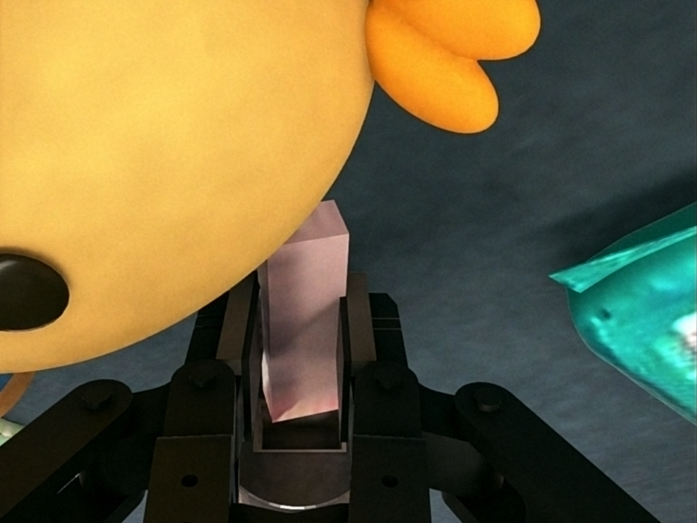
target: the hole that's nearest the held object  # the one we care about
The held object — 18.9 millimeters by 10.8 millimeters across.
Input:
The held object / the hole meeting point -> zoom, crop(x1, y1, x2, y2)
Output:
crop(160, 220, 450, 510)
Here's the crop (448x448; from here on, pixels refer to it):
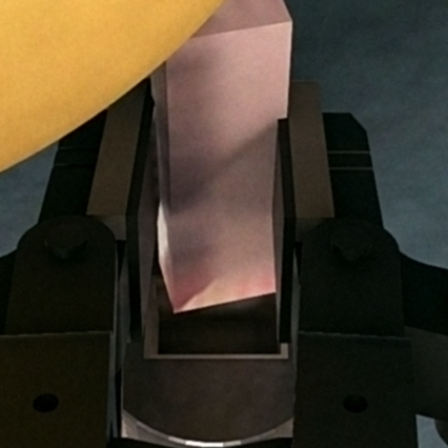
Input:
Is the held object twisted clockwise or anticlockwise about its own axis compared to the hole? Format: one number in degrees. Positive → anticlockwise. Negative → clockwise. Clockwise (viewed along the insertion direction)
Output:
+16
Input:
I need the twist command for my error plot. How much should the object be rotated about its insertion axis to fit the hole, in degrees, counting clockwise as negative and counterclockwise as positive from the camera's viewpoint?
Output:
-16°
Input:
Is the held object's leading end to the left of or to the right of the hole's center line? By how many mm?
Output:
Right, 0.6 mm
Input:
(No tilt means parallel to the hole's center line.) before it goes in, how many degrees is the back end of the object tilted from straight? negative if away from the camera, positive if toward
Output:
-5°
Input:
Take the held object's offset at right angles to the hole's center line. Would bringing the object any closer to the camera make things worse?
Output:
No
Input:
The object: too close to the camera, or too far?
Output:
Too far
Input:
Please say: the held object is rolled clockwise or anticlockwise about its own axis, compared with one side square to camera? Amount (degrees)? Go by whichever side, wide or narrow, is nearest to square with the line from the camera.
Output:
Anticlockwise, 16 degrees
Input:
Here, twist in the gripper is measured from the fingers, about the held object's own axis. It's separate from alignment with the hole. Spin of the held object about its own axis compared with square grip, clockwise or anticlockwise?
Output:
Anticlockwise
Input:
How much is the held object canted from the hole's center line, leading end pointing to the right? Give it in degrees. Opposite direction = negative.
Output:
-1
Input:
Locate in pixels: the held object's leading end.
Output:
[218, 278]
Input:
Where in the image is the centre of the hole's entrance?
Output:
[216, 315]
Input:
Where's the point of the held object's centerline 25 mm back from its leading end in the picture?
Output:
[220, 192]
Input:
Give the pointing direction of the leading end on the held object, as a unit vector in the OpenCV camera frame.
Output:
[-0.05, 0.69, 0.72]
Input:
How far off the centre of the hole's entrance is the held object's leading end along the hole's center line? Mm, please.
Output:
2.7 mm
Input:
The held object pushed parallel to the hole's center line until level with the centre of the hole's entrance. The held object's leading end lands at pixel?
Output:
[218, 285]
